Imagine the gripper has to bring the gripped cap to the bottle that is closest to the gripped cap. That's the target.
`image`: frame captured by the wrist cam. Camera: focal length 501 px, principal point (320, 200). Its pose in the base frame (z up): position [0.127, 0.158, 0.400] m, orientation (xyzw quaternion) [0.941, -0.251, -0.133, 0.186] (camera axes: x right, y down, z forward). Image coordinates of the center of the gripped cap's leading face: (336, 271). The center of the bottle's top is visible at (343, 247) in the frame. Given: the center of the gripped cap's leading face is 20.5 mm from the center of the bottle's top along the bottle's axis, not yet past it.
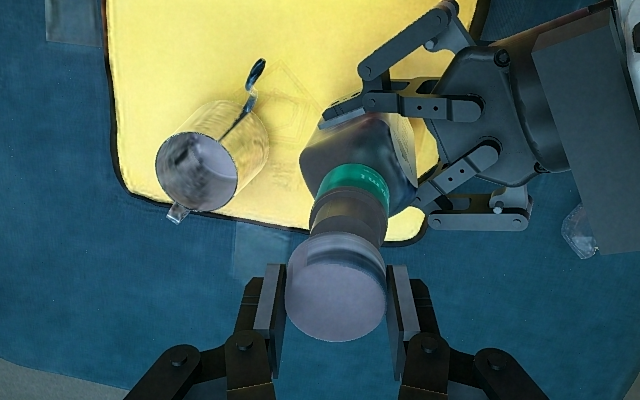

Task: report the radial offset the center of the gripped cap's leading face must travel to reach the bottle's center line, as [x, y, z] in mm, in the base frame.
[0.1, -0.7, 0.0]

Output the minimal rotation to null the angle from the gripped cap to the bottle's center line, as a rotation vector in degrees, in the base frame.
[-7, -4, 0]

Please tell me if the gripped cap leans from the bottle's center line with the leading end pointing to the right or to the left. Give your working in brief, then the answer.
Leading end at (336, 271)
20 mm back along its center line: (335, 305)
If it were straight, that would be at (329, 301)
The difference has a component of 7.5 px to the right
At about 2.73 px/mm, that's 7.5 / 2.73 = 2.7 mm
Its tail end leans asin(2.7 / 20) = 8° that way, so its leading end points to the left
Final answer: Left

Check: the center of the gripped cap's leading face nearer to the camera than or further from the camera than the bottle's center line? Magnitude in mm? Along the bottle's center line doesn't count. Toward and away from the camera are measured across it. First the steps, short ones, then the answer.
Leading end at (336, 271), bottle at (343, 247)
Gap along the axis ≈ 20.5 mm
Pushed straight on, it lands at (342, 246)
Its miss has a component of 1.0 px nearer to the camera
Scale that way ≈ 1.96 px/mm
Offset = 1.0 / 1.96 = 0.5 mm
Final answer: Nearer, 0.5 mm

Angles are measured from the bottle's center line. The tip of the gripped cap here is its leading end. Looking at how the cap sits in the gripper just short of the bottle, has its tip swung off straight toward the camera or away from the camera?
Its tip has swung 3° toward the camera.

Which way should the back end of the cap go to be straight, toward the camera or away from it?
Toward the camera, by 3°.

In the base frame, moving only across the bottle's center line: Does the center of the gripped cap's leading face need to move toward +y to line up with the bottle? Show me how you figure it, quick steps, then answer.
Move to the right ≈ 0.5 mm, along [0.74, -0.67, 0.00]
Move further from the camera ≈ 0.5 mm, along [-0.67, -0.74, 0.00]
y: 0.5 × -0.67 + 0.5 × -0.74 = -0.7 mm
Final answer: No

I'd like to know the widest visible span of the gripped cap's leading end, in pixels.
98 px

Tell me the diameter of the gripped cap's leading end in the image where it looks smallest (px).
78 px

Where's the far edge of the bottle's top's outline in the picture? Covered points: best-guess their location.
(336, 277)

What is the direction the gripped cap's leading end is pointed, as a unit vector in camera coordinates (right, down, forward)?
[0.03, -0.49, 0.87]

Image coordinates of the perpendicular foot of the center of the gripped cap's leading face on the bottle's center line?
(337, 273)
